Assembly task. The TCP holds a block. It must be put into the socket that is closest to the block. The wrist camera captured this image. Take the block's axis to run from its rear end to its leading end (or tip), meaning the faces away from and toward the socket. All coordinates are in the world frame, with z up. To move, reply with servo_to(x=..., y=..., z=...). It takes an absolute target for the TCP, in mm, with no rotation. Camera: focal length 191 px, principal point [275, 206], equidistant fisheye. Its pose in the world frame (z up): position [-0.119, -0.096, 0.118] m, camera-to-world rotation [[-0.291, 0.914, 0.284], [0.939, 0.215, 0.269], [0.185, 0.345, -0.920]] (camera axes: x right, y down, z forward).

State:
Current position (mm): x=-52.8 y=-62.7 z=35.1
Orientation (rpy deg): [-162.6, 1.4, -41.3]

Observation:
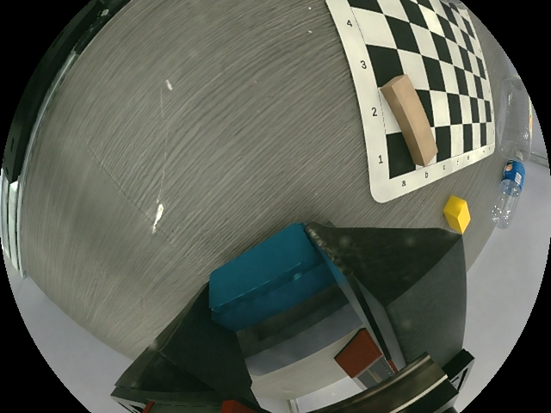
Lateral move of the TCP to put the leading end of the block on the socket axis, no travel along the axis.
servo_to(x=-49.2, y=-65.3, z=36.3)
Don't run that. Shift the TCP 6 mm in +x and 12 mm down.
servo_to(x=-46.8, y=-62.7, z=23.1)
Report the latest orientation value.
[-162.6, 1.4, -41.3]
